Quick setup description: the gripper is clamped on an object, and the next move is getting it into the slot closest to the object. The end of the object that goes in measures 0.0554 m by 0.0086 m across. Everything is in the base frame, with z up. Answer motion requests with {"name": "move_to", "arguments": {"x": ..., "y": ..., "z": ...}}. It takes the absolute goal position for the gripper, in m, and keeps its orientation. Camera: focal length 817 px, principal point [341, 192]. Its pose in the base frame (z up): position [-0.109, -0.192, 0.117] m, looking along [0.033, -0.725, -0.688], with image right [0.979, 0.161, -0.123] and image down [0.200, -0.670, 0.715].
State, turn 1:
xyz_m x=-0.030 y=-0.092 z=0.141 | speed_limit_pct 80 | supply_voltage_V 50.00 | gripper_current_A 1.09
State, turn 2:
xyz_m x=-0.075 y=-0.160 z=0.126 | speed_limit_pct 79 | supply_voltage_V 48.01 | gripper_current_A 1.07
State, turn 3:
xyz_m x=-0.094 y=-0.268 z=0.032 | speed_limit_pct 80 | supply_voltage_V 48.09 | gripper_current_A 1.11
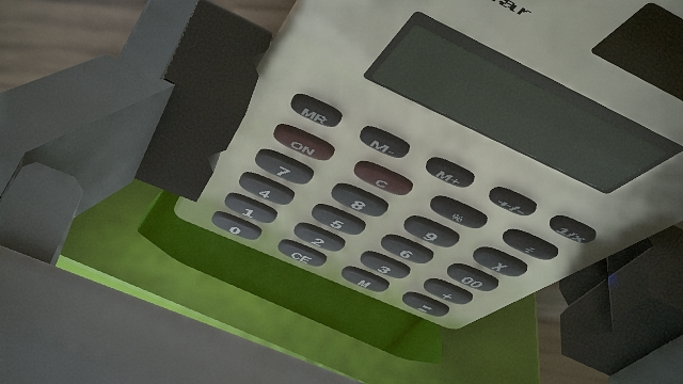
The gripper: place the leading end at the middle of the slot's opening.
{"name": "move_to", "arguments": {"x": -0.096, "y": -0.274, "z": 0.032}}
